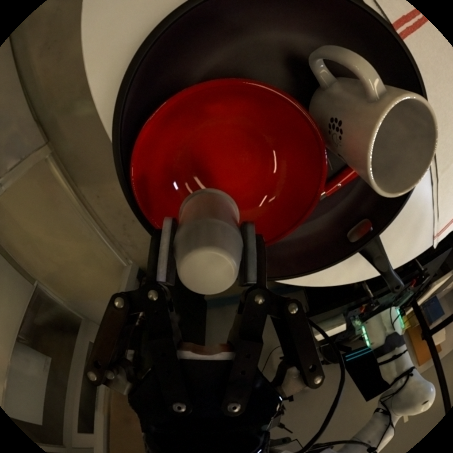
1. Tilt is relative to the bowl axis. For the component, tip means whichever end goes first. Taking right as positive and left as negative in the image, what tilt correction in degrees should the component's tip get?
2°
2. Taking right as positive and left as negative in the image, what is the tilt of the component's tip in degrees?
-2°
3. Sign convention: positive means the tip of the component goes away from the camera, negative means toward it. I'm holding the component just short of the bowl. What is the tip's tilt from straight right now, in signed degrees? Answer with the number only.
17
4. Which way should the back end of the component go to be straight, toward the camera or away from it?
Away from the camera, by 17°.
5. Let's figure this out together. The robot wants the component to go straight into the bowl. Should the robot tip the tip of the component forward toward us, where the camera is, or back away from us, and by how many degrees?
Forward toward us, 17 degrees.
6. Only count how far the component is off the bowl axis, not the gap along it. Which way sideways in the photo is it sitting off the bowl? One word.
left
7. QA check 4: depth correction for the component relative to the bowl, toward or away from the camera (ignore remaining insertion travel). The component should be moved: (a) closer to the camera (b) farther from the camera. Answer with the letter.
a
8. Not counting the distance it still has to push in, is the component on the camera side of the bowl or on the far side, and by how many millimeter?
On the far side, 16.4 mm.
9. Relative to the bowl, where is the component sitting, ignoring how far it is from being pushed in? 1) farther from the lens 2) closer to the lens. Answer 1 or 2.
1
